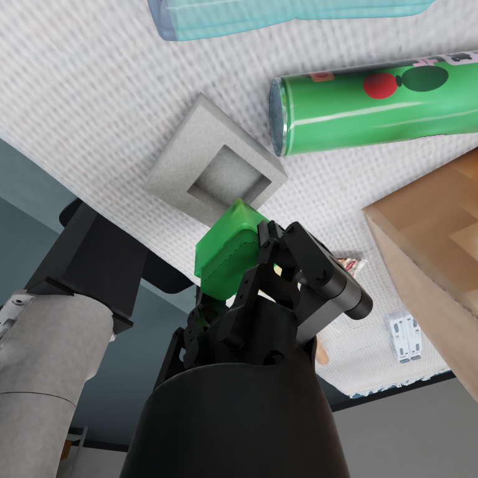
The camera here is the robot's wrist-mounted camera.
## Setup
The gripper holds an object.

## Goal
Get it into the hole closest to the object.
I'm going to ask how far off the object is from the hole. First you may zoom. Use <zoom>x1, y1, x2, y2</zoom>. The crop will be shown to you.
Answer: <zoom>100, 90, 340, 330</zoom>
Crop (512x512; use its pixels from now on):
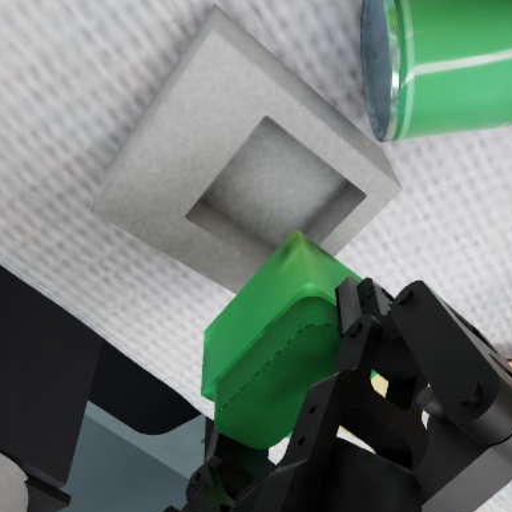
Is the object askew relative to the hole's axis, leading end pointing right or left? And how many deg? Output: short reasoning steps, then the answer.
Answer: Leading end at (303, 320)
30 mm back along its center line: (312, 363)
If it were straight, that would be at (311, 369)
The difference has a component of 1.6 px right
At about 2.54 px/mm, that's 1.6 / 2.54 = 0.6 mm
Its tail end leans asin(0.6 / 30) = 1° that way, so its leading end points left
Answer: Left, 1 degree
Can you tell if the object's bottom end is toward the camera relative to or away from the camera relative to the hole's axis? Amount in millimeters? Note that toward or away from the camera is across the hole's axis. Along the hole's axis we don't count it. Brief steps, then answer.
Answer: Leading end at (303, 320), hole at (276, 206)
Gap along the axis ≈ 55.3 mm
Pushed straight in, it lands at (291, 249)
Its miss has a component of 45.1 px away from the camera
Scale that way ≈ 1.73 px/mm
Offset = 45.1 / 1.73 = 26.1 mm
Answer: Away, 26.1 mm
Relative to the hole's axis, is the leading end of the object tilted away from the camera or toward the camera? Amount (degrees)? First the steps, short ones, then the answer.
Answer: If it were straight, the object would be seen about 42° from end-on
It's seen about 36° from end-on
Its tail end leans 42 - 36 = 6° toward the camera, so its leading end points away from the camera
Answer: Away, 6 degrees
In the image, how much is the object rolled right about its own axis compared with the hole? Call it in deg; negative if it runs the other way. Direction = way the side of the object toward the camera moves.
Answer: 1
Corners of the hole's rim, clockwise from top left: (265, 114), (367, 195), (284, 280), (184, 217)
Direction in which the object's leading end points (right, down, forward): [-0.11, -0.57, 0.82]
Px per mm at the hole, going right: 2.1
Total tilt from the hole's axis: 6 degrees
